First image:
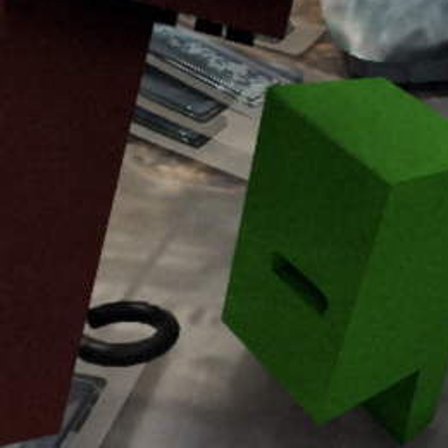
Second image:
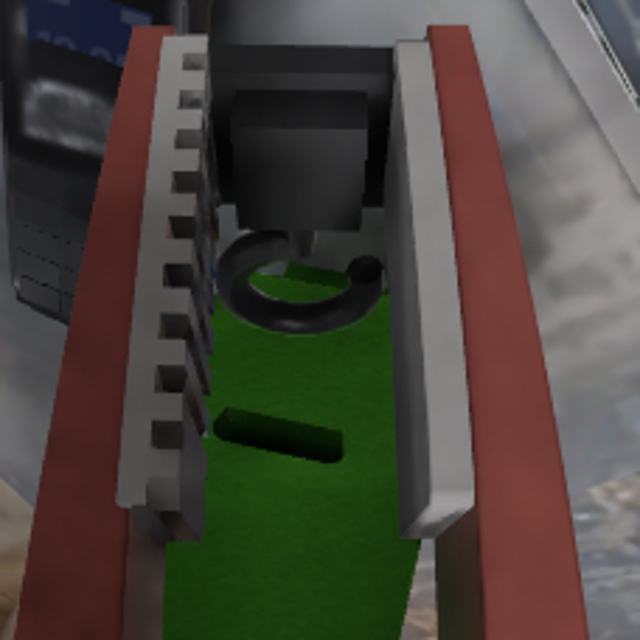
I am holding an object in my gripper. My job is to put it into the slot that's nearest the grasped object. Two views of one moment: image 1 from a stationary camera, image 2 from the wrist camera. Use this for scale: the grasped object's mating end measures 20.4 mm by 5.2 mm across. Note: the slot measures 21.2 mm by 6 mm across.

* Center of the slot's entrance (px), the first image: (298, 282)
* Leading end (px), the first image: (173, 317)
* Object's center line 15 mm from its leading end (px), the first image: (98, 339)
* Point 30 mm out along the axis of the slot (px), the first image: (178, 324)
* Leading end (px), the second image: (298, 329)
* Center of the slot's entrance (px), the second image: (279, 435)
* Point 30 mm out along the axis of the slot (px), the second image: (272, 325)
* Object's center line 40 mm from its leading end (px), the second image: (300, 92)
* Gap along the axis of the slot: 29.1 mm
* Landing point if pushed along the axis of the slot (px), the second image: (300, 435)
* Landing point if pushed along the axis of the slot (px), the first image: (289, 277)
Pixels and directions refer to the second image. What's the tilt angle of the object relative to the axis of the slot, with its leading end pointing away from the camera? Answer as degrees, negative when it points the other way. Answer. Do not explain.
2
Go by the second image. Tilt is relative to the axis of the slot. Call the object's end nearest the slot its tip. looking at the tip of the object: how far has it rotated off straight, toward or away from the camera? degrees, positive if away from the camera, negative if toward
+2°
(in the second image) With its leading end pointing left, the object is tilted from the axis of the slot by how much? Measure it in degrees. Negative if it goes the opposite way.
1
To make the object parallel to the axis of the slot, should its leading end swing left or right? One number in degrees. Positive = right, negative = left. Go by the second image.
1
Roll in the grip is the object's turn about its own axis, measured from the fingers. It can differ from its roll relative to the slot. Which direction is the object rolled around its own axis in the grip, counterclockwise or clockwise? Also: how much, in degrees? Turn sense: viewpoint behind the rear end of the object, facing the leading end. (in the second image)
Clockwise, 2°
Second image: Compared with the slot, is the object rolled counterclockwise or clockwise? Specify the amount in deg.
Counterclockwise, 13°
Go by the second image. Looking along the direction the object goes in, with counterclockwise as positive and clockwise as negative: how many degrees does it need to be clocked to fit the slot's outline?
-13°
